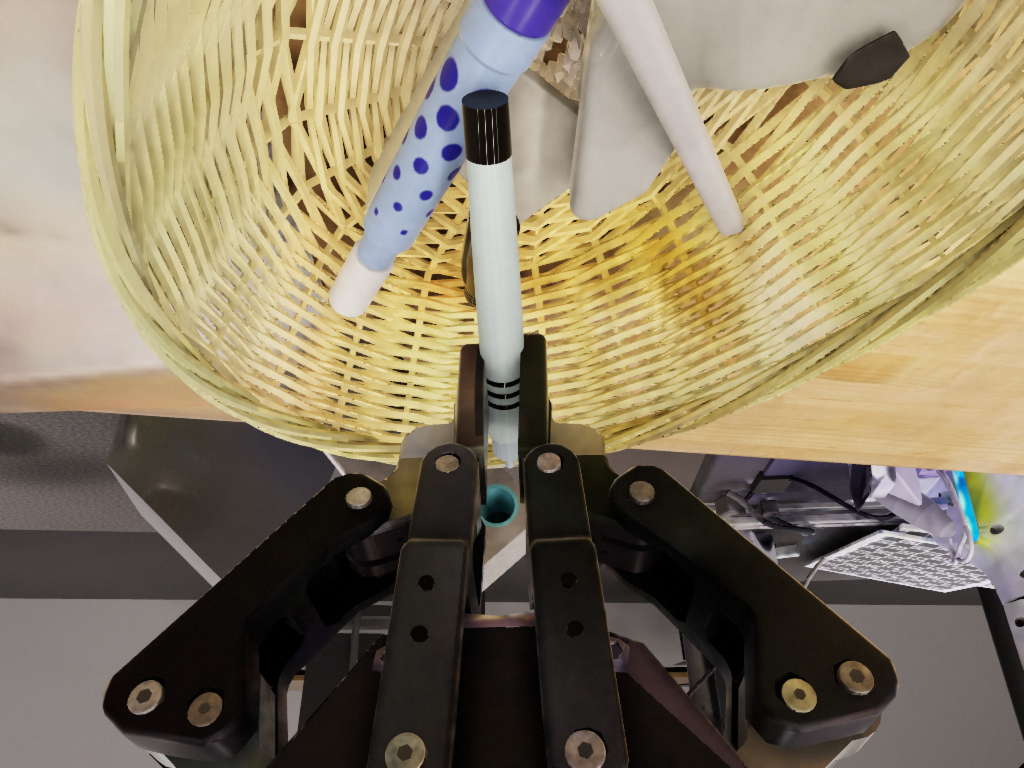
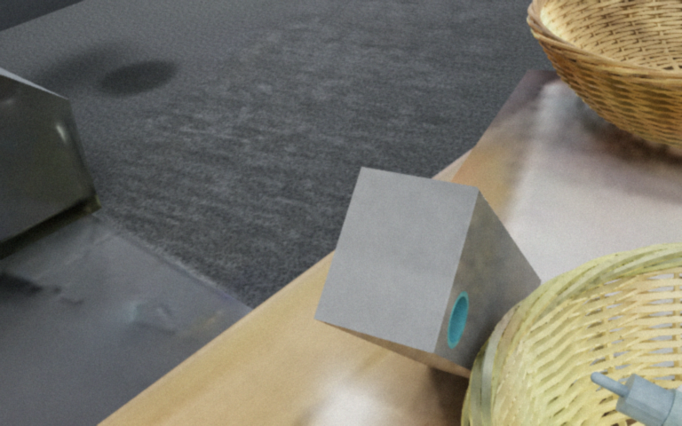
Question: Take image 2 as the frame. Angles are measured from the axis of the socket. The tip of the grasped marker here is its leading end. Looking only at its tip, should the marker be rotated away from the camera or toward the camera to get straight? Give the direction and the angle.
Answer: Away from the camera, 14°
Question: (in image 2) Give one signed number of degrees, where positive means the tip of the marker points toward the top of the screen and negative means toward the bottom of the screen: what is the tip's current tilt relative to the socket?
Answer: 12
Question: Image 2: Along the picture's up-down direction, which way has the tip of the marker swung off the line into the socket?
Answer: Upward
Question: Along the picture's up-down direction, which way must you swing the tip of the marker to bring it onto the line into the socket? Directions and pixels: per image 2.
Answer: Downward
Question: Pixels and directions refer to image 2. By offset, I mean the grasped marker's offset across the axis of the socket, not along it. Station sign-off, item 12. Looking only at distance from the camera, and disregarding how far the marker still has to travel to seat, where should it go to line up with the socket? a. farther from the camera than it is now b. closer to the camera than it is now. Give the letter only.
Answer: a
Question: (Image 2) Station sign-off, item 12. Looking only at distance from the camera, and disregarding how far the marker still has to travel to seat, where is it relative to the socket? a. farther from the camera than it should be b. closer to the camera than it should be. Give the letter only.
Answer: b
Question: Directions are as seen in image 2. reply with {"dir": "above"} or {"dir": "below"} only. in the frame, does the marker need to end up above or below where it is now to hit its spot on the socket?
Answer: {"dir": "above"}
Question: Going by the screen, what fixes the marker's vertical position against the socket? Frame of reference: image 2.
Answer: Bring it higher
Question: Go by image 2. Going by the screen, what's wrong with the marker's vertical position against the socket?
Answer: It's low
